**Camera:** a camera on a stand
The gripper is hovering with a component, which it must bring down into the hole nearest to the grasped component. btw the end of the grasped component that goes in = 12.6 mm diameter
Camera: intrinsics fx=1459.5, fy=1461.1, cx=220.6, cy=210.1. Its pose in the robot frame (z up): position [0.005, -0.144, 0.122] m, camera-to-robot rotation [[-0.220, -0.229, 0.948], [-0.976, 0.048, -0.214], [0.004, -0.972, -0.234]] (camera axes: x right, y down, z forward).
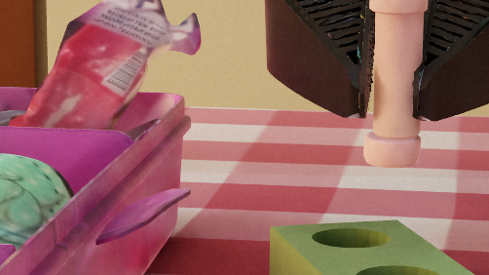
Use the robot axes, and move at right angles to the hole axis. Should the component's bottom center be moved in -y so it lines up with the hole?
no
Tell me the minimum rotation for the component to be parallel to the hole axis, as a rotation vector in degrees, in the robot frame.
[1, 3, 0]
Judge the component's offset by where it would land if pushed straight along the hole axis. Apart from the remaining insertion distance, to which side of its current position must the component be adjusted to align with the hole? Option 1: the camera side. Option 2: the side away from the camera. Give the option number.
2
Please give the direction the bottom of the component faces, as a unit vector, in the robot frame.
[0.06, -0.02, -1.00]
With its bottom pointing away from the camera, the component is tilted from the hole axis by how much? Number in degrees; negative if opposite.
3.4
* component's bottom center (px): (391, 161)
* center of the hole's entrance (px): (351, 237)
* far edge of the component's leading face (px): (391, 154)
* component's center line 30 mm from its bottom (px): (396, 27)
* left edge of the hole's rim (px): (311, 236)
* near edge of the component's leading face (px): (391, 168)
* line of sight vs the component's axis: 75.1°
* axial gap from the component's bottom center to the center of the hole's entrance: 19.0 mm
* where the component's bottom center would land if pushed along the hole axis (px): (388, 243)
